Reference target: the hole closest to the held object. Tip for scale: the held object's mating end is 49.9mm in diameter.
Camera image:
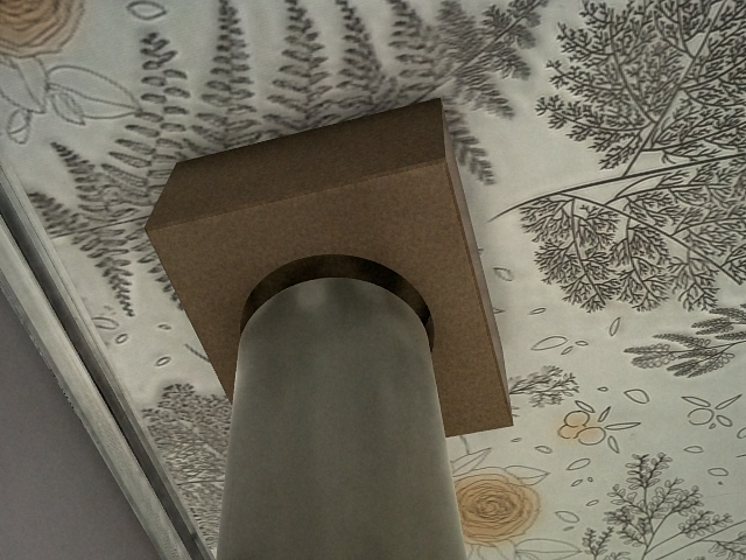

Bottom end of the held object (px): [334, 352]
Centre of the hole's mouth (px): [337, 336]
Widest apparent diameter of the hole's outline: 194 px
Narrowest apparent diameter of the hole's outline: 152 px
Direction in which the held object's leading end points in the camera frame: [-0.06, -0.57, 0.82]
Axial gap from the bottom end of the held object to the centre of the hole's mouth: 7.5 mm
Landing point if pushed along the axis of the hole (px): [336, 334]
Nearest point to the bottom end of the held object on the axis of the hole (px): [335, 353]
